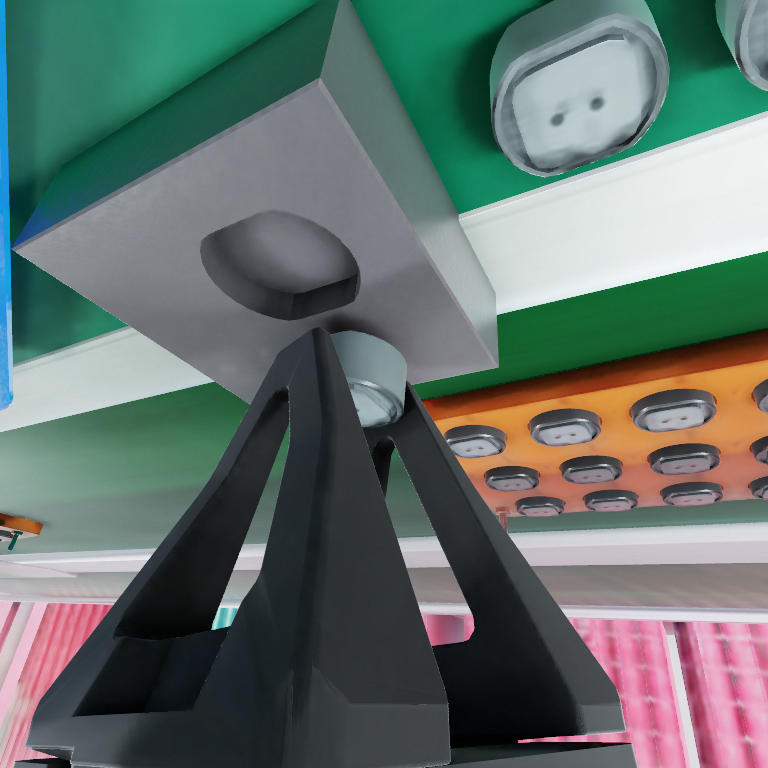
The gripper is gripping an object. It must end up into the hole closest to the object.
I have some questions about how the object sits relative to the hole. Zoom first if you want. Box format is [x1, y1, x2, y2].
[170, 110, 560, 500]
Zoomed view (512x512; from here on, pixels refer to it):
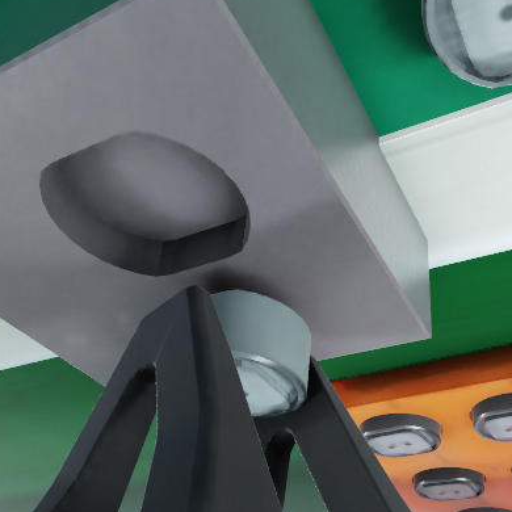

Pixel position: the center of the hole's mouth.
[147, 213]

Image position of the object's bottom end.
[235, 328]

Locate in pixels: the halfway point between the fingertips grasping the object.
[232, 337]

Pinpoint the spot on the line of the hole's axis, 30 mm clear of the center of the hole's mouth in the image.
[108, 380]

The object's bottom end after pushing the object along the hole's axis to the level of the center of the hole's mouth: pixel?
[238, 302]

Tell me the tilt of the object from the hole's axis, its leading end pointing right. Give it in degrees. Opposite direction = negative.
0

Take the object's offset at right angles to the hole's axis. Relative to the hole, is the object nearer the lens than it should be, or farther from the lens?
Farther

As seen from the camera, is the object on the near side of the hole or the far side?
far
